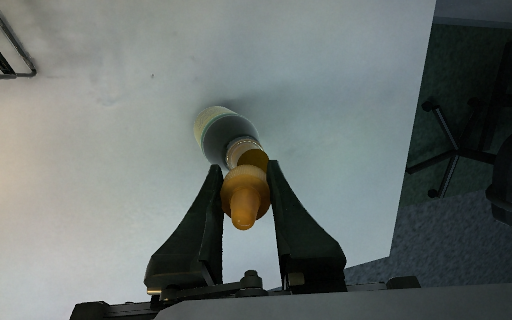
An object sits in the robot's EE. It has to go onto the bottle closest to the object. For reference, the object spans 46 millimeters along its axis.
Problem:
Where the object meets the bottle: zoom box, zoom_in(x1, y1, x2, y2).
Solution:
zoom_in(200, 120, 340, 260)
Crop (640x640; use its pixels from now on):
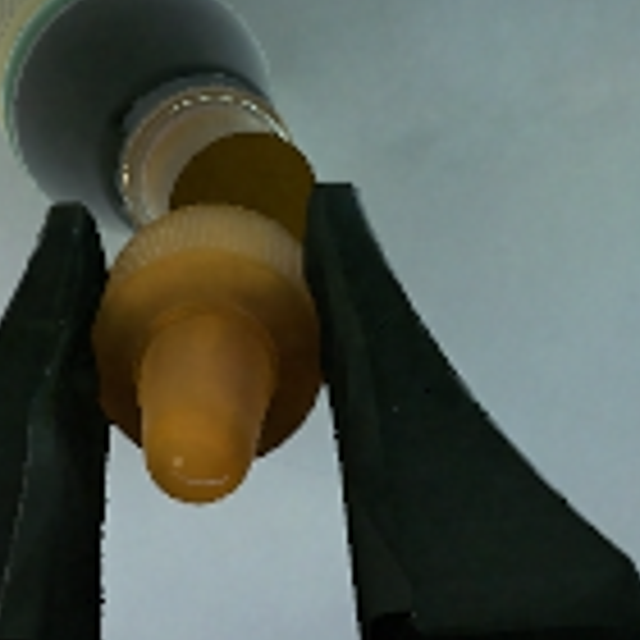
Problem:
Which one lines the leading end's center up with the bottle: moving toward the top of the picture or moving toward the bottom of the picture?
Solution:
up
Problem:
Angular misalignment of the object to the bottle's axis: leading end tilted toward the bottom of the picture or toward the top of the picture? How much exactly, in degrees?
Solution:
3° down
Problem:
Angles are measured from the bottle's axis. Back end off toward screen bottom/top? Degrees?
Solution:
Toward screen top, 3°
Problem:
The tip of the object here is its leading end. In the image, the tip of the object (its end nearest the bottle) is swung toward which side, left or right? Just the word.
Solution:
right
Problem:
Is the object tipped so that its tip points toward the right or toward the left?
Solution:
Its tip points toward the right.
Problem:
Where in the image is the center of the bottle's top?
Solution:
(245, 208)
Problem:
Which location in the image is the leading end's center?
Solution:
(213, 308)
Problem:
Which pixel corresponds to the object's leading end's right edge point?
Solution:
(323, 306)
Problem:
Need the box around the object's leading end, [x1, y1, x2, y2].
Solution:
[103, 202, 322, 408]
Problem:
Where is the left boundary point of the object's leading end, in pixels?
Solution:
(103, 309)
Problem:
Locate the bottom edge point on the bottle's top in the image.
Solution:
(245, 283)
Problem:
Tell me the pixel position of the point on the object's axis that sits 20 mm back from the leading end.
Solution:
(207, 367)
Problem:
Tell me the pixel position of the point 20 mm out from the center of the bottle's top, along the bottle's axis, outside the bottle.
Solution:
(289, 252)
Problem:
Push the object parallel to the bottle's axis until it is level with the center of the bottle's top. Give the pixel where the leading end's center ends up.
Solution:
(176, 258)
